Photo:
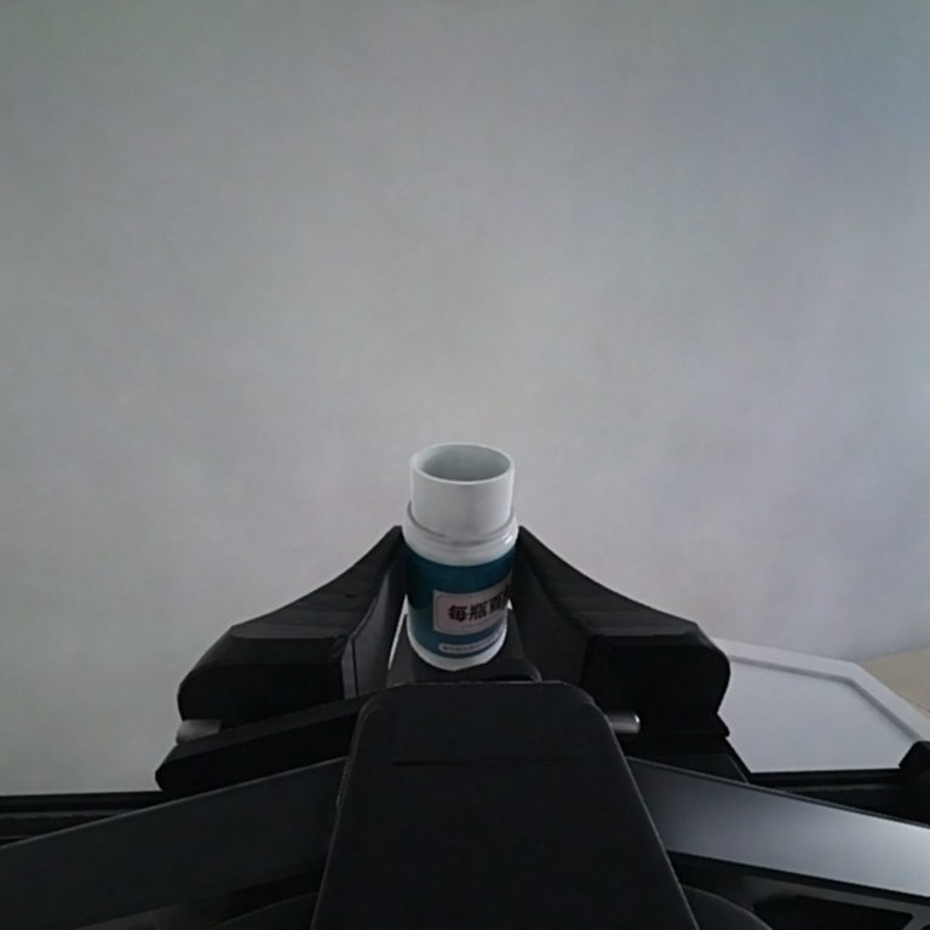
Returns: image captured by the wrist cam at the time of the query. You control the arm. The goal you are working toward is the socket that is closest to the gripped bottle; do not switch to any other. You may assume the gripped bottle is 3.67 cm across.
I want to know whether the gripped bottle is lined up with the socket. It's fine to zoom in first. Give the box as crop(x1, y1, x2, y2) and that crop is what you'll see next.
crop(290, 420, 650, 780)
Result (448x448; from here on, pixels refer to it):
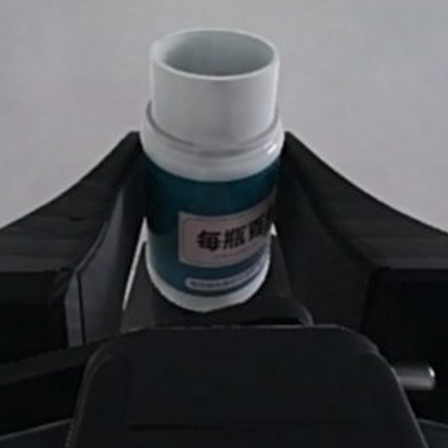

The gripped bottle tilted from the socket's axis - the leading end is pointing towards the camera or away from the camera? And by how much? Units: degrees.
towards, 6 deg

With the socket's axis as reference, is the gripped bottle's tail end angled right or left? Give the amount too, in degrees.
right, 8 deg

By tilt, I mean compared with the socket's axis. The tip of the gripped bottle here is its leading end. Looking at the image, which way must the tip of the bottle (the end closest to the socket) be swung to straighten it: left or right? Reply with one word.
right

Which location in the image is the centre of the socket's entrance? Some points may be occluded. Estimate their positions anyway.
(214, 290)

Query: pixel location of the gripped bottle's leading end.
(207, 256)

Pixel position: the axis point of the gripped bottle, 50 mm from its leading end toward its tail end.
(212, 116)

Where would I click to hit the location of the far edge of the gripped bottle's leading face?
(200, 211)

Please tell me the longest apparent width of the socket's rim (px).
132 px

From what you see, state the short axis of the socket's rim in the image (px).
124 px

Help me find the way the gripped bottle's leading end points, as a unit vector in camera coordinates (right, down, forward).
[-0.04, 0.92, 0.40]

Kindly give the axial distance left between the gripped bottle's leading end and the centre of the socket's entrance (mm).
19 mm

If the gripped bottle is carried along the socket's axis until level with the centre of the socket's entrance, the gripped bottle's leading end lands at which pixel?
(213, 290)

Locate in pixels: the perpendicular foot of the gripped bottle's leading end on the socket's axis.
(209, 255)
